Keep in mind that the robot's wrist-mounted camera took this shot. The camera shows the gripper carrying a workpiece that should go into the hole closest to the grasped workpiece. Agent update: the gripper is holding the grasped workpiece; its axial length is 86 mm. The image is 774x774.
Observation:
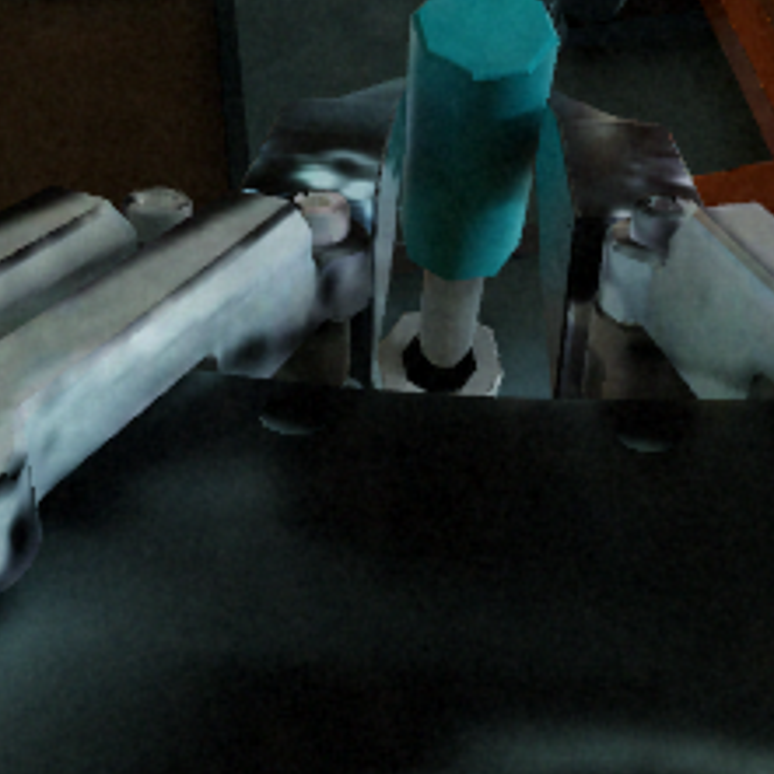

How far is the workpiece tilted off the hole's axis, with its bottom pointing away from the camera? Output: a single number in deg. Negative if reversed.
-5
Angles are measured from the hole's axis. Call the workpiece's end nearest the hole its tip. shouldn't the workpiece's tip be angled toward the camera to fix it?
no
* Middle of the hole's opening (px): (439, 361)
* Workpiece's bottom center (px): (443, 355)
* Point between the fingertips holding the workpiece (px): (473, 99)
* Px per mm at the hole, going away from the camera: 4.9
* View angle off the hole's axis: 22°
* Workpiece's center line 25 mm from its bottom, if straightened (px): (452, 298)
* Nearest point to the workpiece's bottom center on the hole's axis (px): (439, 357)
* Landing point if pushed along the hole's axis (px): (442, 359)
